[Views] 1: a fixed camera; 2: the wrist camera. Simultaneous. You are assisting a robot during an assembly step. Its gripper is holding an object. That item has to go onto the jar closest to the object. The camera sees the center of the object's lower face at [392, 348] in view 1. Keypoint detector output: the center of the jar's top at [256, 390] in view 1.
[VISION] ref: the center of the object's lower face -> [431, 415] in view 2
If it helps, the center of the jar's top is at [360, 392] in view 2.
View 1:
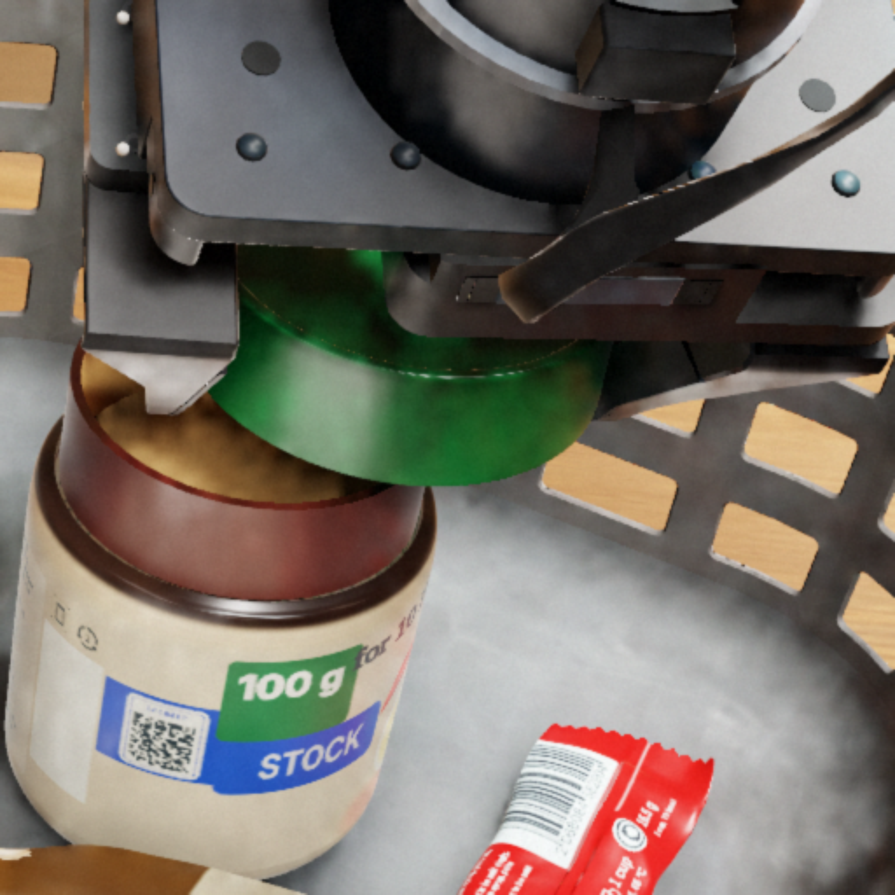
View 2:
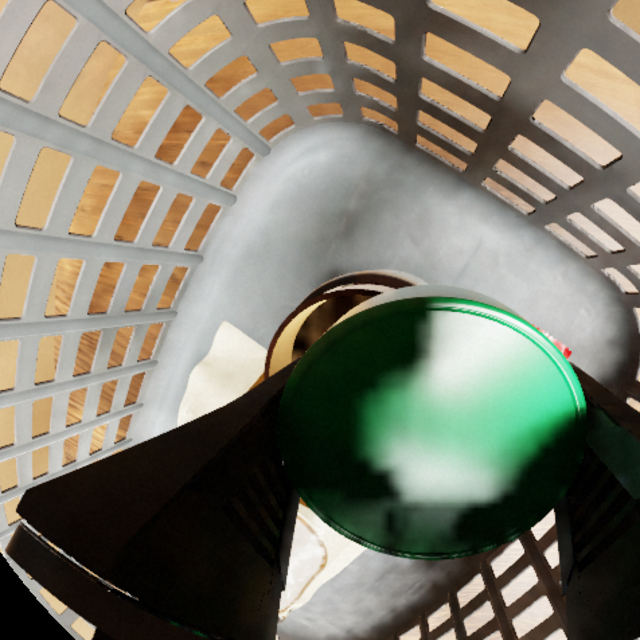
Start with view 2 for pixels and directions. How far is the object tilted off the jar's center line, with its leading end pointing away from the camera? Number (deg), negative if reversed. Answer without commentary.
-1.2

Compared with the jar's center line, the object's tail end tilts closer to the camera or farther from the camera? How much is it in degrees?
1.2° farther
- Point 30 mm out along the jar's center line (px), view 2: [336, 441]
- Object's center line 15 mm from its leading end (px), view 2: [433, 443]
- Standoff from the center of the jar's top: 10 mm
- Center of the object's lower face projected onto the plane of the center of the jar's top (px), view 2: [431, 400]
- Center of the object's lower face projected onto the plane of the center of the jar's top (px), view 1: [381, 400]
